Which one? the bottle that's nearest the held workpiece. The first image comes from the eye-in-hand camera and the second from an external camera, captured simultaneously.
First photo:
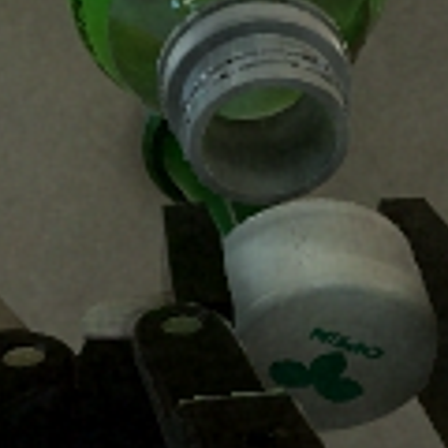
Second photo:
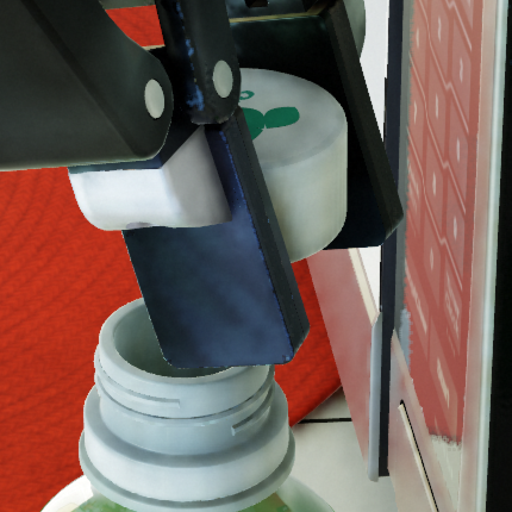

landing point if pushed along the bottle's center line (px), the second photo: (242, 338)
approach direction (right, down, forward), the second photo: [0.04, 0.83, 0.55]
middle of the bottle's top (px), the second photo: (184, 336)
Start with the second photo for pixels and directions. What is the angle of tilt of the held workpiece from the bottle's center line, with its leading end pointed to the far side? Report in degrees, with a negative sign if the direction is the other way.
0
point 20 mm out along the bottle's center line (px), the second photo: (183, 222)
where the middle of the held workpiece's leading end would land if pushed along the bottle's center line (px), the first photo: (285, 183)
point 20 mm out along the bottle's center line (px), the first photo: (288, 228)
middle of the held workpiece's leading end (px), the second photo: (242, 218)
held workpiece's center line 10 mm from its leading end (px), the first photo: (319, 324)
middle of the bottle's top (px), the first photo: (269, 144)
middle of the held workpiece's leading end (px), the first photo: (307, 274)
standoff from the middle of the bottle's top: 21.0 mm
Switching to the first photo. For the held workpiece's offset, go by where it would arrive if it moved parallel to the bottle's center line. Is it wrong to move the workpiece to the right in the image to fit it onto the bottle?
Yes
